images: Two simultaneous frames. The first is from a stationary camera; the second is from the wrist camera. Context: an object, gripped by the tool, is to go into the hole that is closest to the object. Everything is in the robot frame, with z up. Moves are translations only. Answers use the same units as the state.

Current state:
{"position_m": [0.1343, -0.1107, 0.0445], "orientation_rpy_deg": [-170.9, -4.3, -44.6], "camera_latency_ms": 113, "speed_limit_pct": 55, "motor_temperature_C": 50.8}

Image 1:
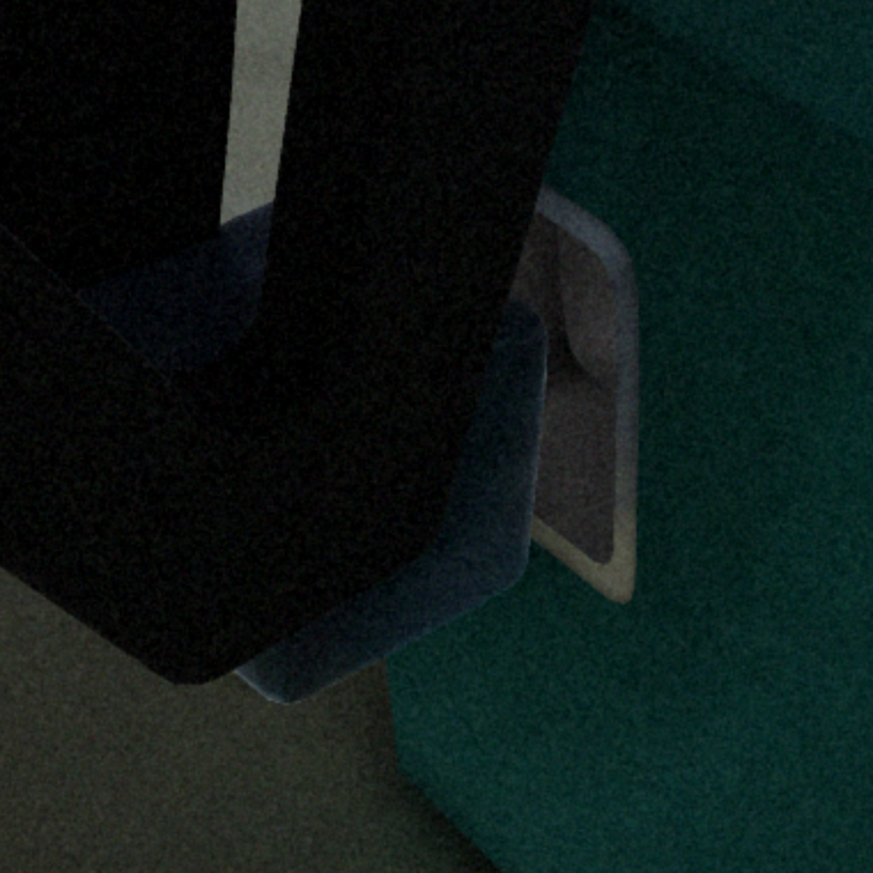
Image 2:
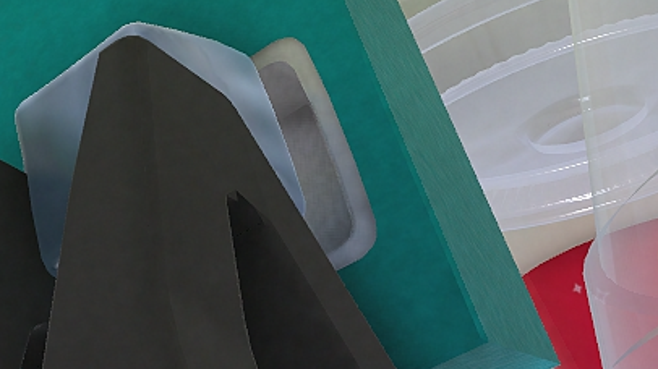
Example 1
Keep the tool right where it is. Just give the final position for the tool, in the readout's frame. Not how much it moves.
[0.1343, -0.1107, 0.0445]
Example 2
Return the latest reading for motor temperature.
50.8 C
